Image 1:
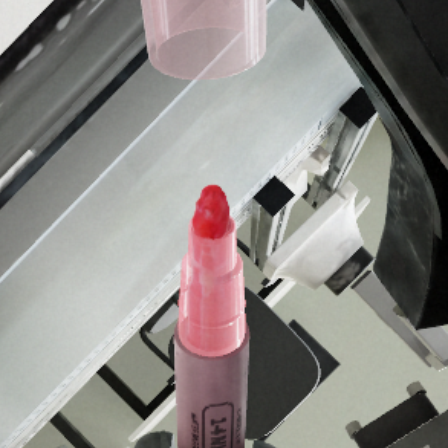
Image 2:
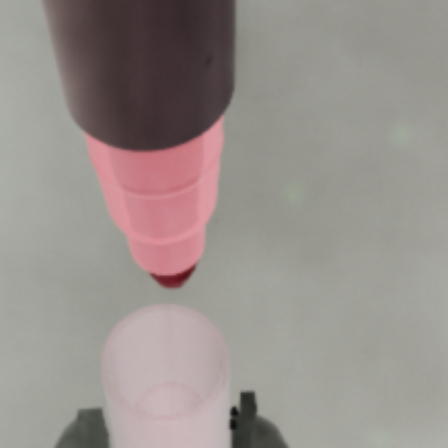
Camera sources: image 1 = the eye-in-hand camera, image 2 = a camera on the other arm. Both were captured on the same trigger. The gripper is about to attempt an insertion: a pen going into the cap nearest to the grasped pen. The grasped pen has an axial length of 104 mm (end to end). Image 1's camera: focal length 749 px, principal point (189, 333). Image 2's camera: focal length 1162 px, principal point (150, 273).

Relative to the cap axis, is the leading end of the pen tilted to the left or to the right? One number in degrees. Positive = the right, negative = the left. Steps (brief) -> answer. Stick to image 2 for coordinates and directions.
Leading end at (174, 280)
30 mm back along its center line: (149, 45)
If it were straight, that would be at (161, 65)
The difference has a component of 10.4 px to the left
At about 16.2 px/mm, that's 10.4 / 16.2 = 0.6 mm
Its back end leans asin(0.6 / 30) = 1° that way, so its leading end points to the right
So: +1
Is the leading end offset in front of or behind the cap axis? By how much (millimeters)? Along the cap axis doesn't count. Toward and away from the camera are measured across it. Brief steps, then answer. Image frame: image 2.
Image 2: leading end at (174, 280), cap at (165, 362)
Image 1: leading end at (213, 186), cap at (207, 51)
Let g be the gap along the axis, d the offset away from image 2's camera, and s the offset to the right in image 2
s ≈ 1.4 mm
In image 2 it looks 6.7 mm out along the axis: 0.38 g + 0.93 d - 0.02 s = 6.7
In image 1 it looks 15.4 mm out along the axis: 0.9 g + 0.1 d + 0.43 s = 15.4
Solving: g = 16.4 mm, d = 0.5 mm
So: Behind, 0.5 mm
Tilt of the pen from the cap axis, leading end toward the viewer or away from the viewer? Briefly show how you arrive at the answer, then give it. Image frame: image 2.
Leading end at (174, 280)
30 mm back along its center line: (149, 45)
If it were straight, that would be at (161, 65)
The difference has a component of 21.3 px away from the viewer
At about 13.12 px/mm, that's 21.3 / 13.12 = 1.6 mm
Its back end leans asin(1.6 / 30) = 3° that way, so its leading end points toward the viewer
So: Toward
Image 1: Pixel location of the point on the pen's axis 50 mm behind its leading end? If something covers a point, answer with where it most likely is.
(211, 426)
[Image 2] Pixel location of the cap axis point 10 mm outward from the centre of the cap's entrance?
(161, 319)
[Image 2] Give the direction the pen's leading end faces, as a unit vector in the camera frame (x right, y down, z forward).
[0.07, 0.49, 0.87]
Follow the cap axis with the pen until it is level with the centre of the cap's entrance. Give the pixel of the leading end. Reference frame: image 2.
(179, 355)
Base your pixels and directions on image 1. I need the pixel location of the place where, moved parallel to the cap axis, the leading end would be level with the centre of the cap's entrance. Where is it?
(205, 58)
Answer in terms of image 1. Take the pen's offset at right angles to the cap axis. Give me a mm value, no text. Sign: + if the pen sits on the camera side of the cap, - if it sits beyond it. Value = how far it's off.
1.5
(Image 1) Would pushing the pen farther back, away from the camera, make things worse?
No
